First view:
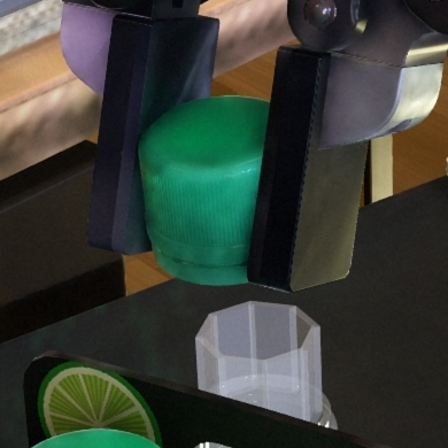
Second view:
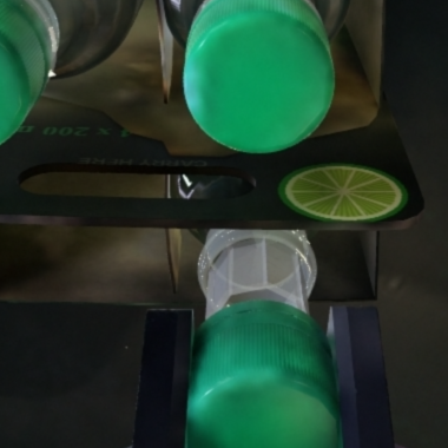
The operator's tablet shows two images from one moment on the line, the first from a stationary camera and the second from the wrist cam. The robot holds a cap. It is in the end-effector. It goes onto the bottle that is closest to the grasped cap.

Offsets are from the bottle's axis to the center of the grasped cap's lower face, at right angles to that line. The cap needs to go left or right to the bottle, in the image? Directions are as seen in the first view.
Right
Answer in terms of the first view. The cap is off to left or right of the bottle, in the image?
Left
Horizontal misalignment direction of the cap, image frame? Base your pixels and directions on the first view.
left
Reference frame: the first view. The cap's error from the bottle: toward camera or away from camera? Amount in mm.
Toward camera, 6.6 mm.
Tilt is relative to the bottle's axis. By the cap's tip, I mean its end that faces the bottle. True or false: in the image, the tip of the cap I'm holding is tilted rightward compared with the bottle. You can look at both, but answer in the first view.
True
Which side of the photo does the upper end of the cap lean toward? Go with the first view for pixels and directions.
The left.
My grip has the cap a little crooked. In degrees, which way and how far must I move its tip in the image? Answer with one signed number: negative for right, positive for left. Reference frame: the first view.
3.2°
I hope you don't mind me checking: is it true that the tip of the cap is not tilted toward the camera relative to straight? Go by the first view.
Yes
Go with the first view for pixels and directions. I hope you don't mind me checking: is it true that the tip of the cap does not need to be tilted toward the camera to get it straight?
No
